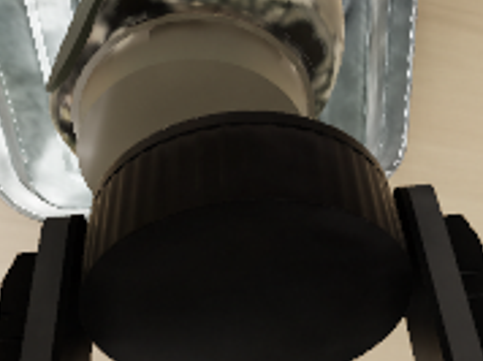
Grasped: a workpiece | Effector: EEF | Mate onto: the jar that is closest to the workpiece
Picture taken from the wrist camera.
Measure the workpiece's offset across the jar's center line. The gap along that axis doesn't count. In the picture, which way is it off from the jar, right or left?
right
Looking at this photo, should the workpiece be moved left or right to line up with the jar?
It should be moved left.
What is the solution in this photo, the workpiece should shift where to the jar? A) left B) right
A
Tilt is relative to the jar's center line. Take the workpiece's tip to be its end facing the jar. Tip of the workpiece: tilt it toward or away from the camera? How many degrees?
Away, 6°
